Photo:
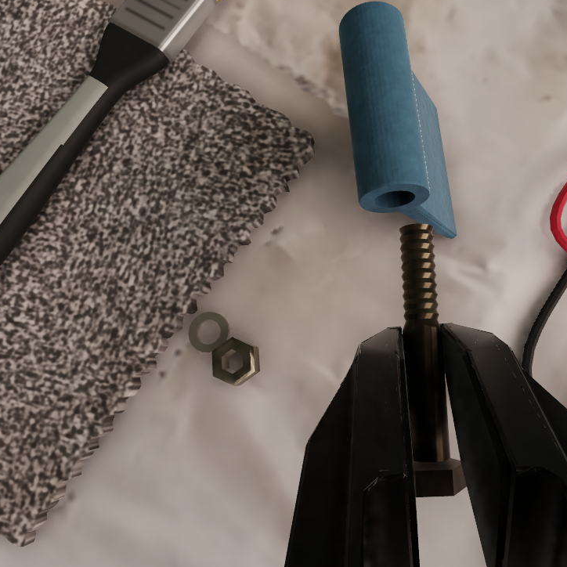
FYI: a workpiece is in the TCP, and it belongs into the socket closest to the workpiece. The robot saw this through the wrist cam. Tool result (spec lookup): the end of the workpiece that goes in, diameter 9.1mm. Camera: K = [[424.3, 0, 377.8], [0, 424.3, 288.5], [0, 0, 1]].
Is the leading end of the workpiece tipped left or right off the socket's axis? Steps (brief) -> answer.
Leading end at [416, 229]
50 mm back along its center line: [428, 444]
If it were straight, that would be at [446, 443]
The difference has a component of 17.6 px left
At about 4.52 px/mm, that's 17.6 / 4.52 = 3.9 mm
Its tail end leans asin(3.9 / 50) = 4° that way, so its leading end points right
So: Right
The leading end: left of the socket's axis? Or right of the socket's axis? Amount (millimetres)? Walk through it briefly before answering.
Leading end at [416, 229], socket at [394, 199]
Gap along the axis ≈ 7.4 mm
Pushed straight in, it lands at [412, 200]
Its miss has a component of 17.1 px right
Scale that way ≈ 4.1 px/mm
Offset = 17.1 / 4.1 = 4.2 mm
So: 4.2 mm right
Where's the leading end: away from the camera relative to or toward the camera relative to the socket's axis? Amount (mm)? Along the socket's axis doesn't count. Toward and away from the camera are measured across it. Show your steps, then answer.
Leading end at [416, 229], socket at [394, 199]
Gap along the axis ≈ 7.4 mm
Pushed straight in, it lands at [412, 200]
Its miss has a component of 3.9 px away from the camera
Scale that way ≈ 1.56 px/mm
Offset = 3.9 / 1.56 = 2.5 mm
So: 2.5 mm away
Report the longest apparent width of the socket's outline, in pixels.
41
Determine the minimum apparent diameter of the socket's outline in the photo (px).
16
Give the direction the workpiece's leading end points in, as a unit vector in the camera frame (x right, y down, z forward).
[-0.04, -0.98, 0.18]
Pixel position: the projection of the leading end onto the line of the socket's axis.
[398, 228]
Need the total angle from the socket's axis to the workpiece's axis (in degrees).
4
